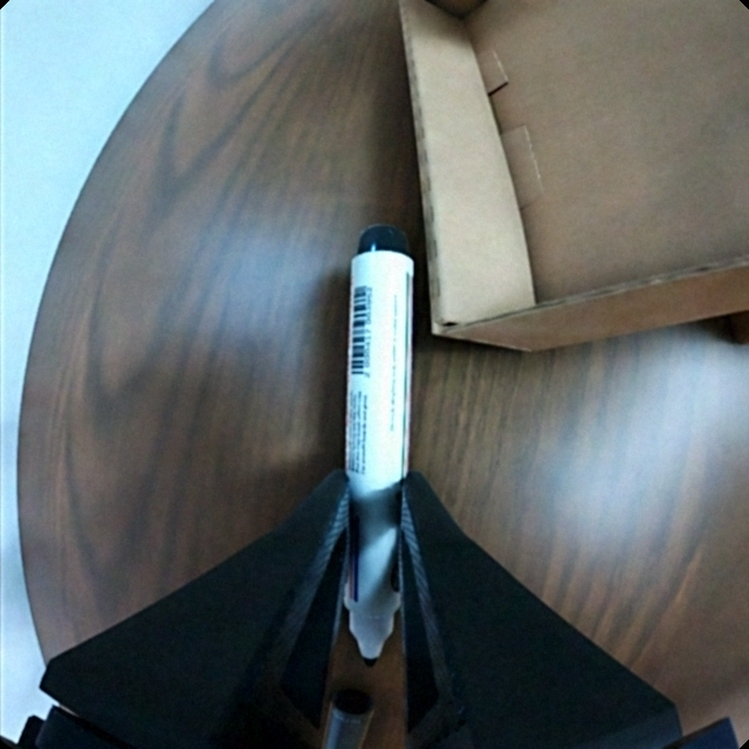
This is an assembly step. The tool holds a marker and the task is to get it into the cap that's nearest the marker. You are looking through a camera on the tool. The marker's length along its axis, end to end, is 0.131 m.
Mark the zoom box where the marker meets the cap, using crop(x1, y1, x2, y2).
crop(280, 579, 450, 749)
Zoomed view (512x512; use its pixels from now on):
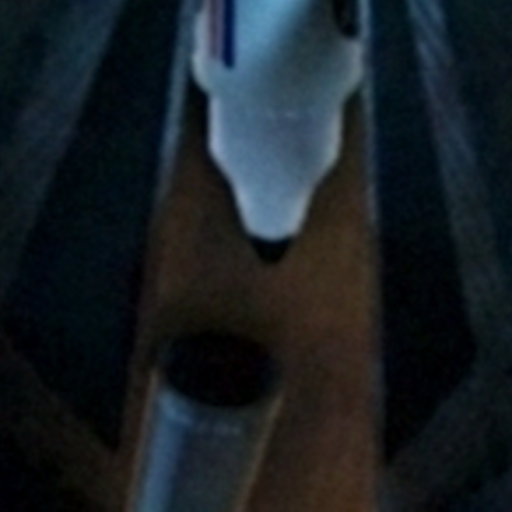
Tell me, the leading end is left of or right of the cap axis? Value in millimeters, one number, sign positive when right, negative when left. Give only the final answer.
2.5
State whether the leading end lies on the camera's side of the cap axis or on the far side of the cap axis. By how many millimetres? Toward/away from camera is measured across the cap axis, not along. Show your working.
Leading end at (270, 262), cap at (220, 369)
Gap along the axis ≈ 21.7 mm
Pushed straight in, it lands at (237, 388)
Its miss has a component of 15.1 px towards the camera
Scale that way ≈ 5.4 px/mm
Offset = 15.1 / 5.4 = 2.8 mm
Answer: 2.8 mm to the camera's side
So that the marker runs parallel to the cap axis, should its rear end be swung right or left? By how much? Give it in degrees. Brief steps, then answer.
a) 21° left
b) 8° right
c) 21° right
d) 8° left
Leading end at (270, 262)
30 mm back along its center line: (278, 48)
If it were straight, that would be at (324, 37)
The difference has a component of 42.3 px left
At about 10.4 px/mm, that's 42.3 / 10.4 = 4.1 mm
Its rear end leans asin(4.1 / 30) = 8° that way, so its leading end points right
Answer: b
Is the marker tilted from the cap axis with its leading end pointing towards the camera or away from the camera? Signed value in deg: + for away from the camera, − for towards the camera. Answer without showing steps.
7
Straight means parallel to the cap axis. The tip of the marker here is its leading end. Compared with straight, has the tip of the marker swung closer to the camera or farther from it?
farther
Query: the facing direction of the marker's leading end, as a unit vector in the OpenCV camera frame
[-0.03, 1.00, -0.03]
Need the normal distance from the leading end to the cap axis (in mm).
3.7
